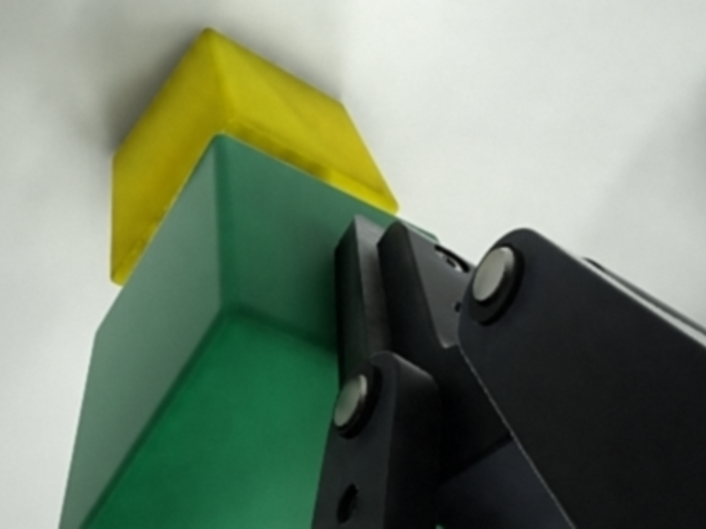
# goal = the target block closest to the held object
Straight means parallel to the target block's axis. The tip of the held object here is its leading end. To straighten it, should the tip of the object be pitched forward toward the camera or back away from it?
The tip should be pitched forward toward the camera.
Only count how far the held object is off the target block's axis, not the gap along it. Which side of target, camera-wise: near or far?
Near.
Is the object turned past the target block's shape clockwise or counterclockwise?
counterclockwise
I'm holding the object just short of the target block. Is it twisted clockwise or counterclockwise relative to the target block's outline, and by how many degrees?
Counterclockwise, 4.6 degrees.
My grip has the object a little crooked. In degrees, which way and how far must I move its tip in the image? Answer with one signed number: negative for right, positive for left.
3.5°
